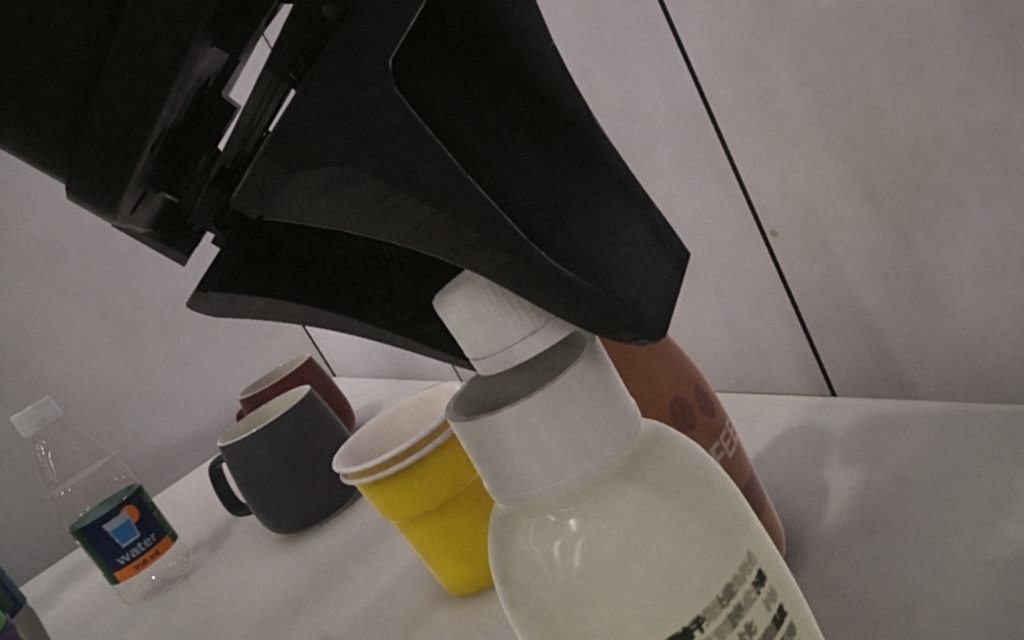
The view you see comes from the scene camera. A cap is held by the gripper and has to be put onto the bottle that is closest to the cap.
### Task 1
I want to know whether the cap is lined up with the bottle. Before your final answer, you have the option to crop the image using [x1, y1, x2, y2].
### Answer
[350, 150, 770, 570]
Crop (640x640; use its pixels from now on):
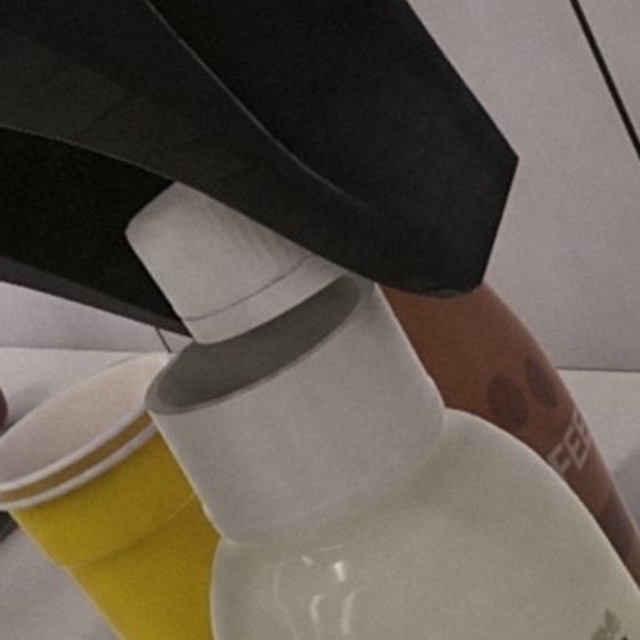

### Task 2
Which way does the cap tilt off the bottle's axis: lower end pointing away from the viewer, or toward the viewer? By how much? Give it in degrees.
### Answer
Toward, 4 degrees

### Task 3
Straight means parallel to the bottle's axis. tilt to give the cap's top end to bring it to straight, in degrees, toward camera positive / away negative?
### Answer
+4°

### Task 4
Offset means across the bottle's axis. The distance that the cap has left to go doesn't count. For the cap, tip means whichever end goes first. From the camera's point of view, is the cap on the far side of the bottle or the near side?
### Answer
The far side

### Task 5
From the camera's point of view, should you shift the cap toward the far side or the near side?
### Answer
The near side

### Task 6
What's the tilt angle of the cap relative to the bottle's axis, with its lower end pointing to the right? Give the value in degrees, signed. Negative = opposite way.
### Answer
6

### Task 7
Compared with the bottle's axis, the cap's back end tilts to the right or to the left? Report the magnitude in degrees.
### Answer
Left, 6 degrees

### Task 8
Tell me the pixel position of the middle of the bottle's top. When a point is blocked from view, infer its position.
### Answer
[257, 338]

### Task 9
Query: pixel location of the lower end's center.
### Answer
[315, 254]

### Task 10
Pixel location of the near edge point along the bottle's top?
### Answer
[273, 379]

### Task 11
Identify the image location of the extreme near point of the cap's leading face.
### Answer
[335, 279]

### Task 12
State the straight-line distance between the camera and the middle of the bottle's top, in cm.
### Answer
14.5 cm

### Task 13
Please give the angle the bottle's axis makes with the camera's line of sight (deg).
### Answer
73 degrees

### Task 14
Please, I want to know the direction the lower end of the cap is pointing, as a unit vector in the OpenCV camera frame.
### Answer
[0.57, 0.81, 0.16]

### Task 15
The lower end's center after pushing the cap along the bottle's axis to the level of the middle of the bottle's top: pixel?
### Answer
[329, 280]
